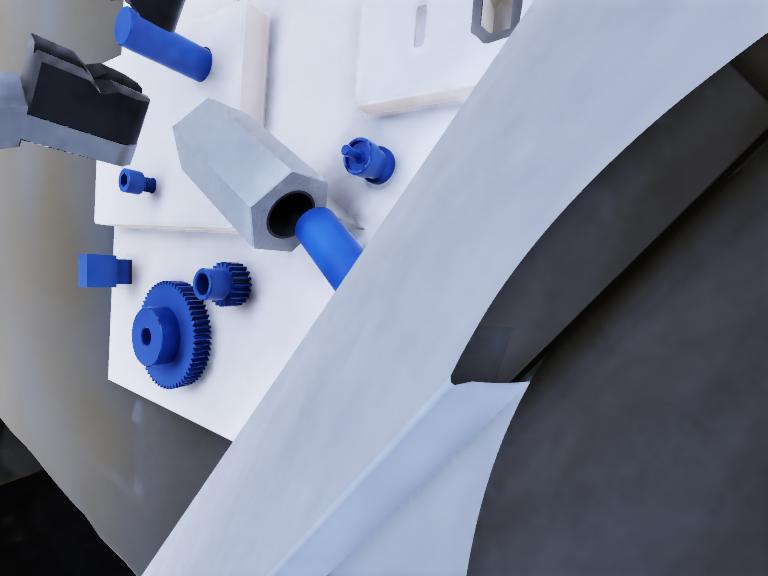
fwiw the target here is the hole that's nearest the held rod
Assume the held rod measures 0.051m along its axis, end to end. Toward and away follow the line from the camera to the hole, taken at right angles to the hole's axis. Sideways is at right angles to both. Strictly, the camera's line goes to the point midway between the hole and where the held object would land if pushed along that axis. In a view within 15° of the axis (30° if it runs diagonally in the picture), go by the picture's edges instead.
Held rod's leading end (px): [314, 224]
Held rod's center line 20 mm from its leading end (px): [343, 262]
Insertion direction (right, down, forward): [-0.66, -0.62, 0.42]
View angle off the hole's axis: 48 degrees
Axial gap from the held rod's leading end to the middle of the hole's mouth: 4.1 mm
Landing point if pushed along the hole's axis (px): [307, 217]
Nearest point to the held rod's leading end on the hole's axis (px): [299, 222]

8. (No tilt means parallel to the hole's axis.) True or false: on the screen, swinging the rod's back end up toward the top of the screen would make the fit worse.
False

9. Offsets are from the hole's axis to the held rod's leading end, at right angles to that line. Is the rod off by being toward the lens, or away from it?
Away from the lens, 6.4 mm.

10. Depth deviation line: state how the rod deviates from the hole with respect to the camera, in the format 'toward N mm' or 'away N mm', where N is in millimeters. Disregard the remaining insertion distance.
away 6.4 mm

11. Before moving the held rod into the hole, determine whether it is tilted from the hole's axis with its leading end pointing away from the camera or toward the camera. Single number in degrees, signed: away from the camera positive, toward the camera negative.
7

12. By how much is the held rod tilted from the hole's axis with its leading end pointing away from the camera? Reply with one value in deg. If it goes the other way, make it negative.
7
